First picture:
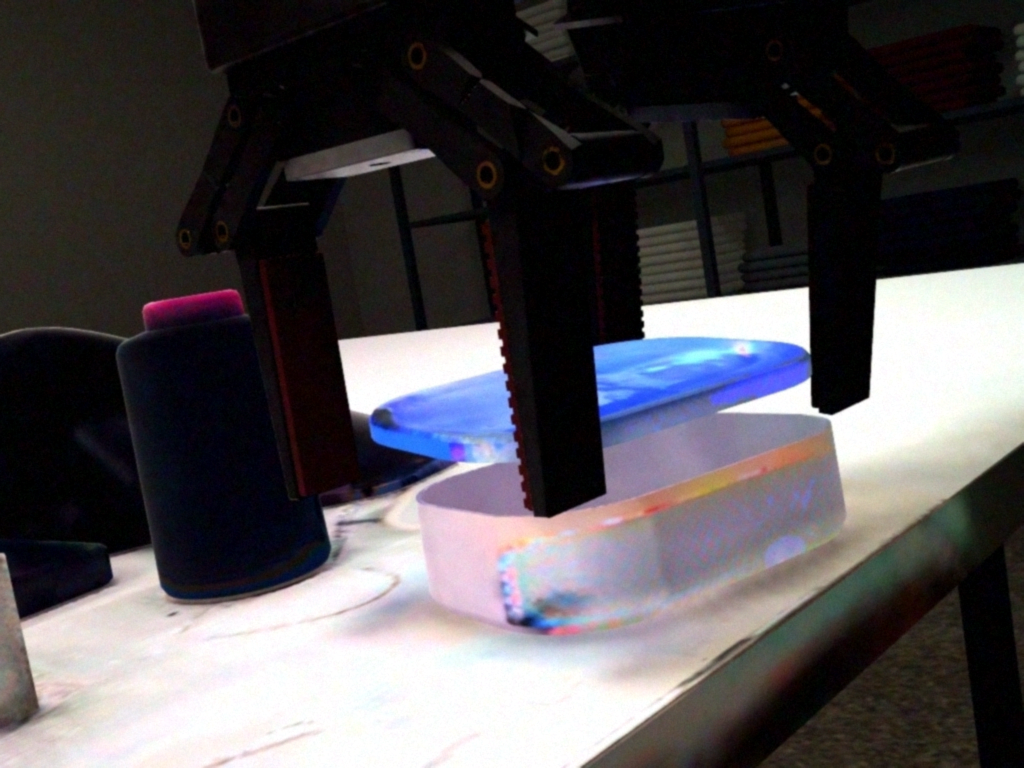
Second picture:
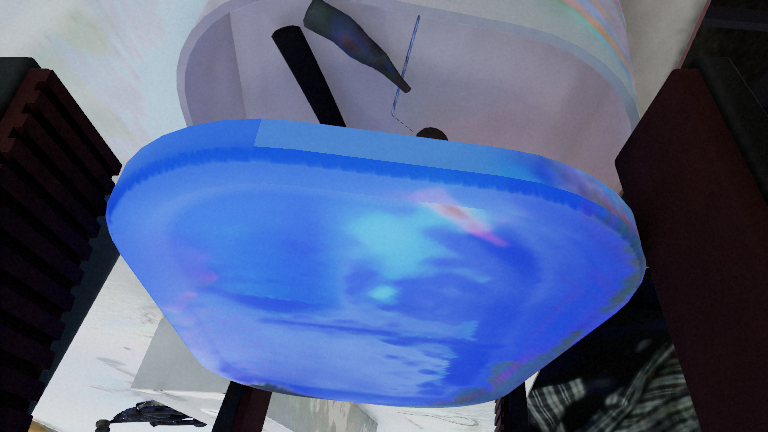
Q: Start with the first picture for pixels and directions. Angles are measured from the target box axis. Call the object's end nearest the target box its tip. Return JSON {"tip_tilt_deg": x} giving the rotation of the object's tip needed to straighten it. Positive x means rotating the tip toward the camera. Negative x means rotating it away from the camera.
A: {"tip_tilt_deg": 4.0}
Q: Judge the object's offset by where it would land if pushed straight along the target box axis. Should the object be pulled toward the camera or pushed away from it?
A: pushed
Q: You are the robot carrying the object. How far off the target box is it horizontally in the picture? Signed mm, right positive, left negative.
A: -6.8 mm
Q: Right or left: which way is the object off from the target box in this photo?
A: It's off to the left.
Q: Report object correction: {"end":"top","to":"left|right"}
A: {"end":"top","to":"left"}
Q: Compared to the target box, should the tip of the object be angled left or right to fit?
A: Right.
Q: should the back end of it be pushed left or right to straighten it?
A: left
